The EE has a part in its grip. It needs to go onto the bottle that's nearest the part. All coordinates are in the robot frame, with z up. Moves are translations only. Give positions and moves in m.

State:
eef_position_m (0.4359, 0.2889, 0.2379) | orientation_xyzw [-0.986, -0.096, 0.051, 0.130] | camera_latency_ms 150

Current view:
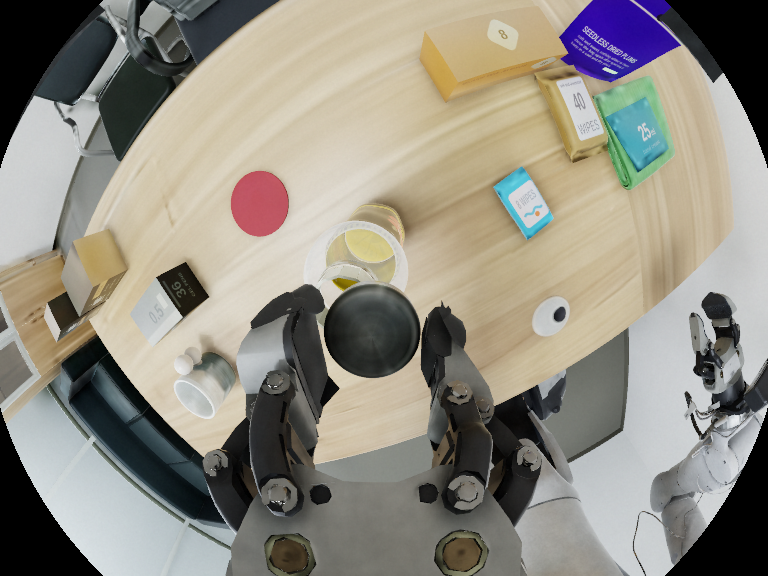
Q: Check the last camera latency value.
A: 150 ms
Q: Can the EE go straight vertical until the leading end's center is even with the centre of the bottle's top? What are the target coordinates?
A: (0.4359, 0.2889, 0.2267)
